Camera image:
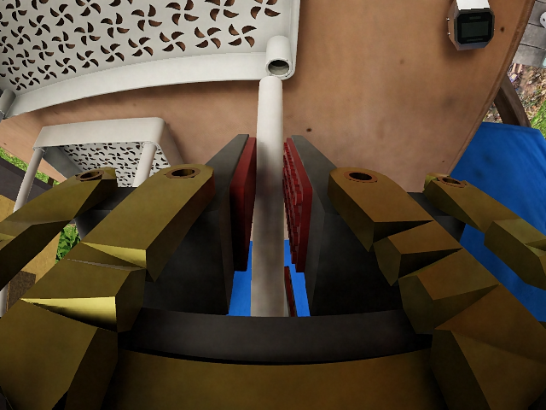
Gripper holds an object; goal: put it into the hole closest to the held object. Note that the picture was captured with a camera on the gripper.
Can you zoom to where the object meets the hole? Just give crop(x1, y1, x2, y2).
crop(200, 30, 320, 150)
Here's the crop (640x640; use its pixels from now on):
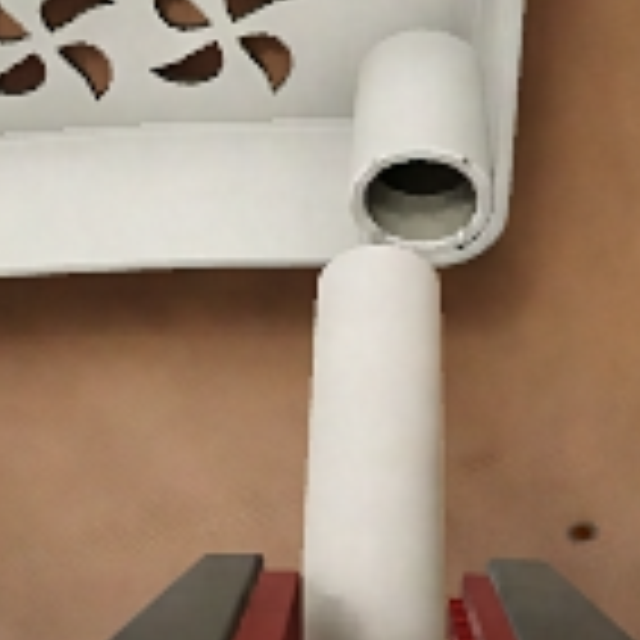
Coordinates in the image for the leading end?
(379, 287)
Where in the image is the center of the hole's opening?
(421, 203)
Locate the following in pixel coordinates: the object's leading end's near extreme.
(379, 242)
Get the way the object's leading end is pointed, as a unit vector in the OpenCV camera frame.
[0.01, -0.93, 0.36]
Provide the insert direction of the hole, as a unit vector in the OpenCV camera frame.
[0.03, -0.93, 0.36]
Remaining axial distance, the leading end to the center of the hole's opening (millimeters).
18.6 mm
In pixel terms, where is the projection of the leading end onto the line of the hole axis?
(418, 316)
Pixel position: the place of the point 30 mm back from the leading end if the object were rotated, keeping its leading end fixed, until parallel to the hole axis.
(368, 518)
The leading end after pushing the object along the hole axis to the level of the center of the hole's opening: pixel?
(384, 175)
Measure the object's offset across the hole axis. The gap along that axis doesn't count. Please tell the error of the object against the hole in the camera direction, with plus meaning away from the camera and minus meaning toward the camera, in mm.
-4.1 mm
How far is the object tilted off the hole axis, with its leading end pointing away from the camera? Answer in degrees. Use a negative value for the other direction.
0
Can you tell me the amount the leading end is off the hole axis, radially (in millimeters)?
5.8 mm
